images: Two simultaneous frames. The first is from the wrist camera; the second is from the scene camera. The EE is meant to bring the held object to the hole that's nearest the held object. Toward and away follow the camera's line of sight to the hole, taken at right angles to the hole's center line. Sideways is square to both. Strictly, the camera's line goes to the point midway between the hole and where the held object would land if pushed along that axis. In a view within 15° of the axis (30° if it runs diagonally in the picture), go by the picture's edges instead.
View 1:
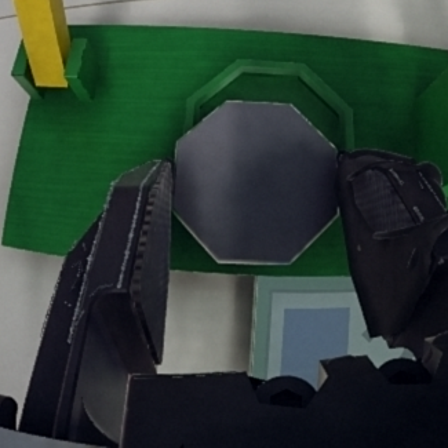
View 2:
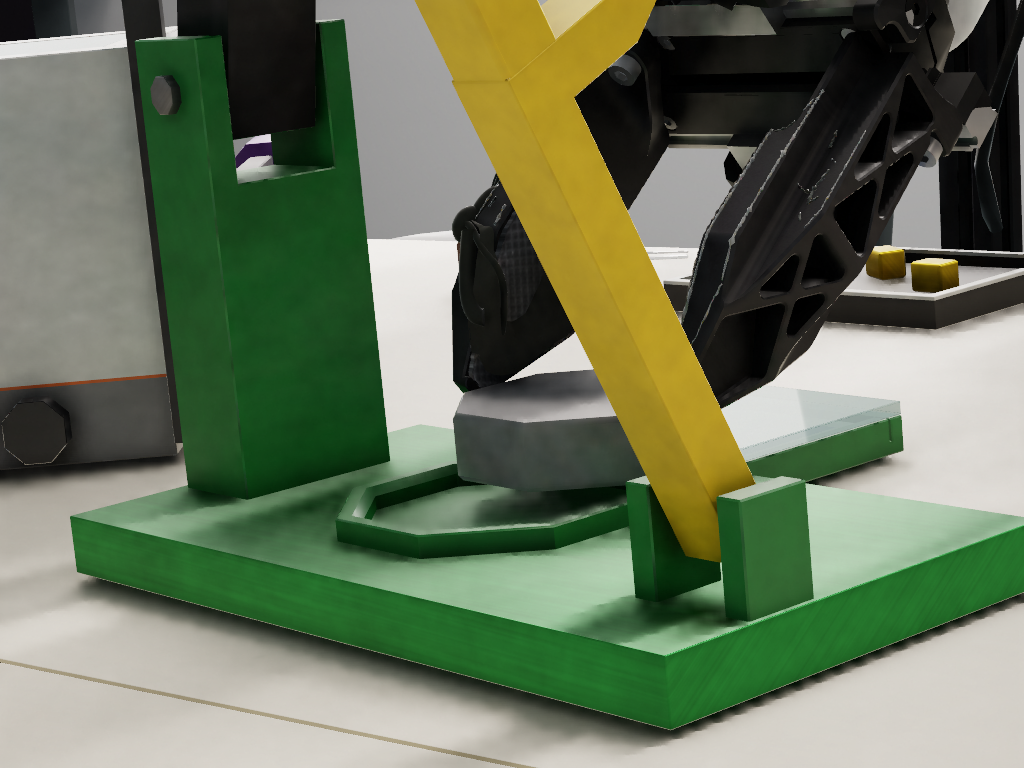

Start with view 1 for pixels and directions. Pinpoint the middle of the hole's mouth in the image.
(270, 136)
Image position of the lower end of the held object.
(253, 187)
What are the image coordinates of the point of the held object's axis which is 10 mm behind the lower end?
(256, 179)
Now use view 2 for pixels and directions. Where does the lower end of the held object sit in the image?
(587, 459)
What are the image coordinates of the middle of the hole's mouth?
(498, 491)
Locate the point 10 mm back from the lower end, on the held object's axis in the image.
(582, 404)
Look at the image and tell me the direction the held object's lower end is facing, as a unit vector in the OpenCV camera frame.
[0.09, 0.98, 0.19]
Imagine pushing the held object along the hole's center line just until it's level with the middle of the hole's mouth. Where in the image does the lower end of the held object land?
(588, 473)
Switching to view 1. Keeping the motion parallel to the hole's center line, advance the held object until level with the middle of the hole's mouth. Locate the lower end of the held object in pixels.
(252, 189)
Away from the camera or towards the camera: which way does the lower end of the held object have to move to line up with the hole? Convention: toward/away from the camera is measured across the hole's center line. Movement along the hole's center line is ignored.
away
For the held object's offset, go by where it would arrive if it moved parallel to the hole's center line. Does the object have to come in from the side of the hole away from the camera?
No
